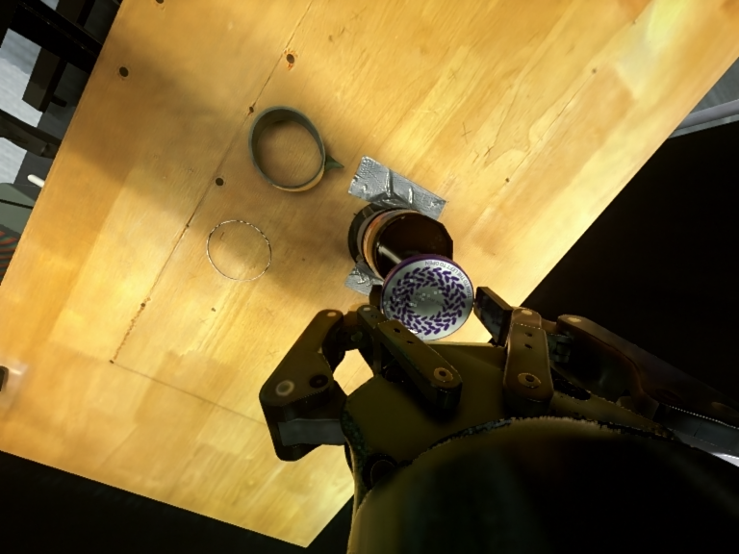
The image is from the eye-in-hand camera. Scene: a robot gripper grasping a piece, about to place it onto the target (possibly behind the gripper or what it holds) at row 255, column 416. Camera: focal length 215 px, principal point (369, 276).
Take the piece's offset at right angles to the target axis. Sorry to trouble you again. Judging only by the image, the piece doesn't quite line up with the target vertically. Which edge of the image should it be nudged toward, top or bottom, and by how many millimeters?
Top, 29.8 mm
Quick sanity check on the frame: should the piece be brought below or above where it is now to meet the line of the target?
Above
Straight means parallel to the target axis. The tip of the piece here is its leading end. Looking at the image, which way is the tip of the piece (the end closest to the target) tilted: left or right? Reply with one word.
right
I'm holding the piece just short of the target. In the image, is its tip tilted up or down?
Up
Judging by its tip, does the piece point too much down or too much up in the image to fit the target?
up
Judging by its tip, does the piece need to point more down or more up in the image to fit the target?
down
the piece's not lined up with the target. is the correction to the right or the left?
to the left
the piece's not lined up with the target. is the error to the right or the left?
to the right
